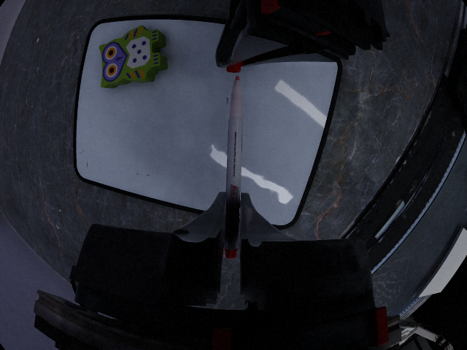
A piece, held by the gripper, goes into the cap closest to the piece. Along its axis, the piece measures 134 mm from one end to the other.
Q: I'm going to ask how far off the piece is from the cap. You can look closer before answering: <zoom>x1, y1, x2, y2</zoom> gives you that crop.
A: <zoom>200, 50, 300, 150</zoom>
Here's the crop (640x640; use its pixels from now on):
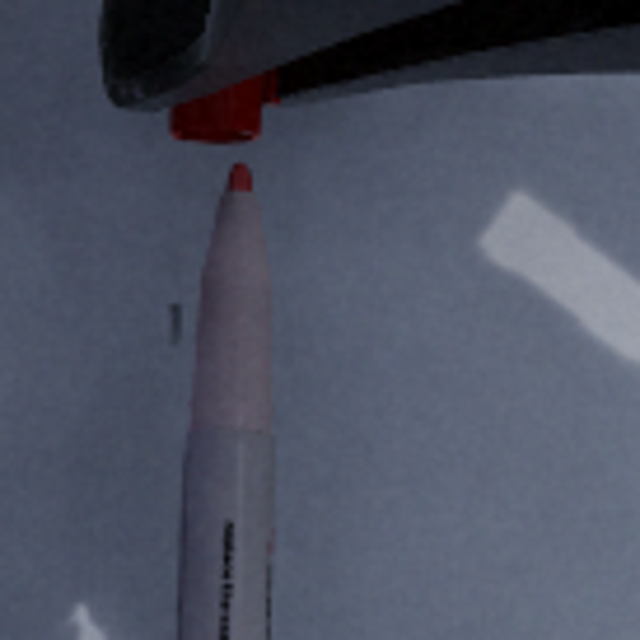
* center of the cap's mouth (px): (215, 136)
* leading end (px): (240, 163)
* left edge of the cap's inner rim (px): (176, 135)
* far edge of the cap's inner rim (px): (215, 142)
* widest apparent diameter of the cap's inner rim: 76 px
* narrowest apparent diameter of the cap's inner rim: 13 px
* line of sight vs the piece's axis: 66°
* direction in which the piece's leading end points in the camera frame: [0.04, -1.00, -0.08]
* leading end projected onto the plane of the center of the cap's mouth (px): (241, 131)
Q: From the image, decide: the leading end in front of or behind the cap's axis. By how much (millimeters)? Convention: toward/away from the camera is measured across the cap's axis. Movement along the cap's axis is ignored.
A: Hard to tell from this view: somewhere between 10.0 mm in front and 4.0 mm behind. A closer look or another angle would help.
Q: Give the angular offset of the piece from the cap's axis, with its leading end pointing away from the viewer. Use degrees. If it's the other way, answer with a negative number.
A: 15
